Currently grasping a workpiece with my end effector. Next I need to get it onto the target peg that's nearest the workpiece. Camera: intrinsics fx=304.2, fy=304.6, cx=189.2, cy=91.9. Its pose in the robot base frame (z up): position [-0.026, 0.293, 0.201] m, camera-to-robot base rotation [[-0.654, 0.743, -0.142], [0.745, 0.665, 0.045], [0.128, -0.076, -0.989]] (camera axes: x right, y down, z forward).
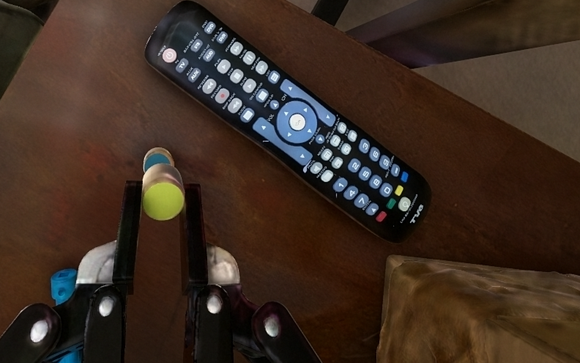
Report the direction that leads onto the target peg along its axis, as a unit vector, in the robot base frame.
[0.00, 0.00, -1.00]
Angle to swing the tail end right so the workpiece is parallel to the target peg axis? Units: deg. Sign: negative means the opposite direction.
1
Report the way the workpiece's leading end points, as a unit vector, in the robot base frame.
[-0.15, -0.12, -0.98]
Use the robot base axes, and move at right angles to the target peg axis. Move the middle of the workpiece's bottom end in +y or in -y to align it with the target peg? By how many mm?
-y, 1.6 mm
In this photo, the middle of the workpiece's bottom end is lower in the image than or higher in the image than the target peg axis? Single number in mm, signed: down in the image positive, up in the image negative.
1.7
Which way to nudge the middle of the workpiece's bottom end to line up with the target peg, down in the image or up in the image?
Up
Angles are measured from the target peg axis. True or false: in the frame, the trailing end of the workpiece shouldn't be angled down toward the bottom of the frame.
True
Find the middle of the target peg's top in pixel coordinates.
(158, 166)
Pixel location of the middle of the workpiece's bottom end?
(162, 181)
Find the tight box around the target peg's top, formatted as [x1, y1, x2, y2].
[143, 150, 174, 181]
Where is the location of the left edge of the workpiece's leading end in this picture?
(142, 181)
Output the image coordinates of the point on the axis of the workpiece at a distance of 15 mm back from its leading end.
(163, 195)
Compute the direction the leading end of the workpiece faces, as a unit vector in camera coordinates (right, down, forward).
[-0.12, -0.11, 0.99]
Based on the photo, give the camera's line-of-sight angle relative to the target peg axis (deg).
9°
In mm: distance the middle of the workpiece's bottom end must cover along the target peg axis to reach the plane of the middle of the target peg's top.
Hard to tell from nearly end-on: roughly 22 to 41 mm. A side view would help.
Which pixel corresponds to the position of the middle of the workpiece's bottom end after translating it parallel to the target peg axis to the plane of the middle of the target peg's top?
(159, 169)
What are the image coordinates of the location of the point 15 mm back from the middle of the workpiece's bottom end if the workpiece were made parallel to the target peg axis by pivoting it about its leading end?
(163, 188)
